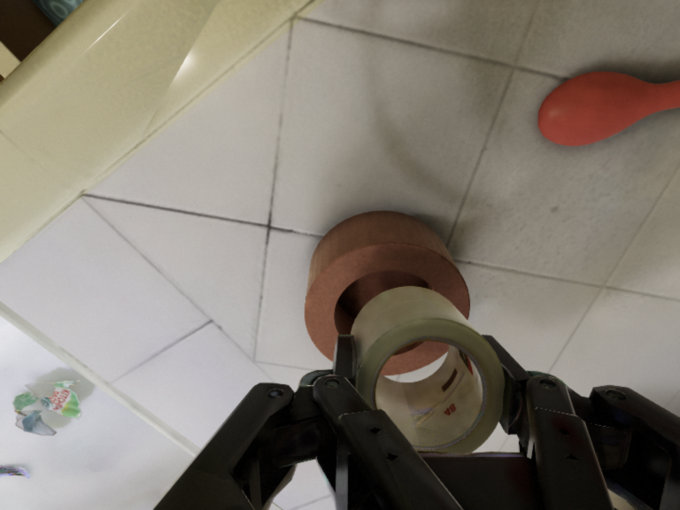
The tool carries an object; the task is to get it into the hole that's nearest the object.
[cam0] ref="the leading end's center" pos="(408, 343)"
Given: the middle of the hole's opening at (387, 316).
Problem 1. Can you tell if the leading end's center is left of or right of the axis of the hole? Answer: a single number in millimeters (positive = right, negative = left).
7.5

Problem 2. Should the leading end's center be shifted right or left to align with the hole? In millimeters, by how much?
left, 7.5 mm

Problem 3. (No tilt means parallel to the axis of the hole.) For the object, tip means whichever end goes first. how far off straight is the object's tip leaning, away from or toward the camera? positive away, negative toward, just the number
+20°

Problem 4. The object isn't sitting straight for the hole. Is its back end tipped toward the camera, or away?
Toward

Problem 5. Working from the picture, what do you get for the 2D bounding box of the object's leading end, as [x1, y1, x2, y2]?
[349, 286, 466, 398]

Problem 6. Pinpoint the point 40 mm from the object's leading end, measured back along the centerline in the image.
(424, 383)

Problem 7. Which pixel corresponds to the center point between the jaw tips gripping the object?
(412, 352)

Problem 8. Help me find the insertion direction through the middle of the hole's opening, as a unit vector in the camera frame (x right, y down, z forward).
[-0.01, -0.47, 0.88]

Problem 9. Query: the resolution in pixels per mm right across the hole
1.9

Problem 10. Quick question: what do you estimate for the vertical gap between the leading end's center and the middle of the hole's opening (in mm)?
24.2 mm

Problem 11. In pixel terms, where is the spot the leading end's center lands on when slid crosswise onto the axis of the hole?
(392, 346)

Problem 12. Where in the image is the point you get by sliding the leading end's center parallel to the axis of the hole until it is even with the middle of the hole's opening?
(400, 313)
